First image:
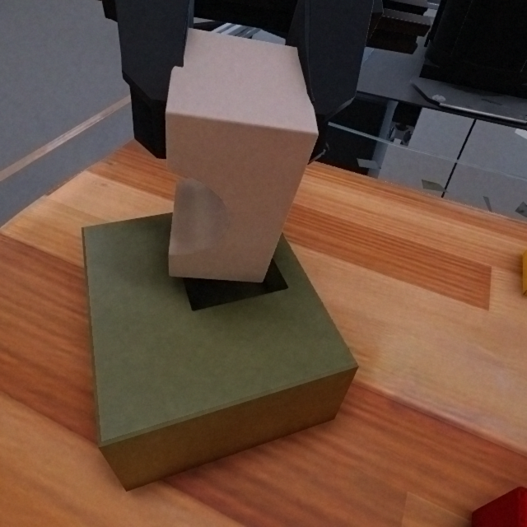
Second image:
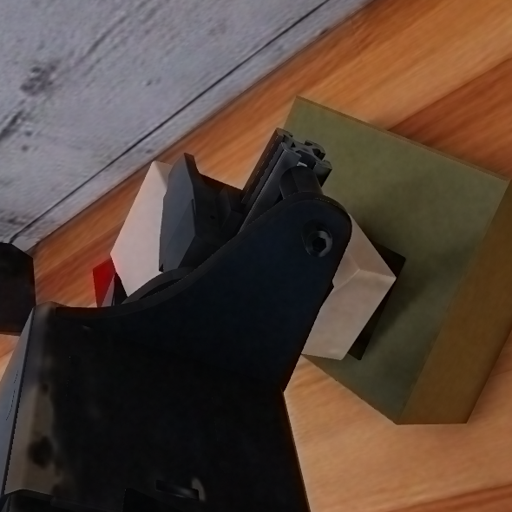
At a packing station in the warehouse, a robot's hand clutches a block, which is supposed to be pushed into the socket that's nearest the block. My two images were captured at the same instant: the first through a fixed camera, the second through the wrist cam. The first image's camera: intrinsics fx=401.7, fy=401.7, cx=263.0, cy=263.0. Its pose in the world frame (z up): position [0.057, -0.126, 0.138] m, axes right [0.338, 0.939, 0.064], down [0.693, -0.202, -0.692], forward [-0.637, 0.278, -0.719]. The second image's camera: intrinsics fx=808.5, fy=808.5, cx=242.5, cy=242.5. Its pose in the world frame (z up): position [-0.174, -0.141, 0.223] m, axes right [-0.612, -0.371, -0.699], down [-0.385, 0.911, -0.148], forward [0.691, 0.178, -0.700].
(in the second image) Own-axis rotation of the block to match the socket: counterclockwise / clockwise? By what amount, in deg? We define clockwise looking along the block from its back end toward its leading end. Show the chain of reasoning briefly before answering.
Across its leading end, its midline runs from (320,326) to (373,244)
Matched to the socket, that would run from (327,335) to (365,237)
So it's rolled about 16° clockwise
Answer: 16 degrees counterclockwise
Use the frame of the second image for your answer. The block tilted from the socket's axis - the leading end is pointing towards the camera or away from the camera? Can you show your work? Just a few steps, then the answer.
If it were straight, the block would be seen about 38° from end-on
It's seen about 52° from end-on
Its back end leans 52 - 38 = 14° away from the camera, so its leading end points towards the camera
Answer: Towards
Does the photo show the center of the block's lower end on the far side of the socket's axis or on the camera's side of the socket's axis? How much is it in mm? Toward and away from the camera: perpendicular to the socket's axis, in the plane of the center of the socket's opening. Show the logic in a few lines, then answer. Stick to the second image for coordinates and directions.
The second image: leading end at (346,286), socket at (343,287)
The first image: leading end at (217,242), socket at (228,265)
Let g be the gap along the axis, d the offset away from the second image's camera, and s the offset downward in the second image
s ≈ -0.3 mm
In the second image it looks -0.9 mm out along the axis: 0.62 g + 0.79 d = -0.9
In the first image it looks 7.7 mm out along the axis: 0.69 g - 0.6 d + 0.4 s = 7.7
Solving: g = 6.1 mm, d = -6.0 mm
Answer: 6.0 mm to the camera's side
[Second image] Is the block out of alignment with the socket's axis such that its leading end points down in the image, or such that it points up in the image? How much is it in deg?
1 degree down
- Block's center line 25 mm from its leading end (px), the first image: (226,194)
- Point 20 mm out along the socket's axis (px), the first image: (228,220)
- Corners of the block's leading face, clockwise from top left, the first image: (176,204), (260,213), (262,283), (168,277)
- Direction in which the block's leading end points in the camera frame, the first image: [-0.20, 0.51, 0.83]
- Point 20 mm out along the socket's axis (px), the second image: (298,279)
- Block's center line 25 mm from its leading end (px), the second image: (272,272)
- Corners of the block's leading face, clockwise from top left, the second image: (351,213), (398,277), (341,362), (302,294)
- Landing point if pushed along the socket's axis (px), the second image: (359,289)
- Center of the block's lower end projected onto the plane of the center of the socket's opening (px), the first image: (218,255)
